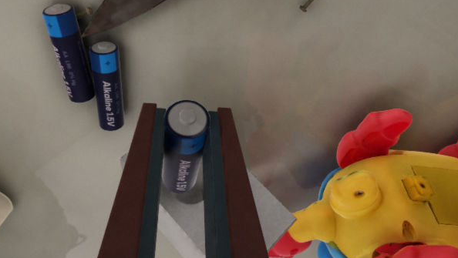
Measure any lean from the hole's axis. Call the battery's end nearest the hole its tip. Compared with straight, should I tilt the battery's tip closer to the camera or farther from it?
Farther from the camera.
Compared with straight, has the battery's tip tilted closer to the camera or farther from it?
Closer to the camera.
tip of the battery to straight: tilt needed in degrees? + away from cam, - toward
+4°
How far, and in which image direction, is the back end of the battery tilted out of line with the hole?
2° to the left
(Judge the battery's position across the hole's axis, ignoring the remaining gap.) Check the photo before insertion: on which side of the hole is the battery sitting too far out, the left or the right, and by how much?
The left, 5.1 mm
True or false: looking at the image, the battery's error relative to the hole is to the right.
False
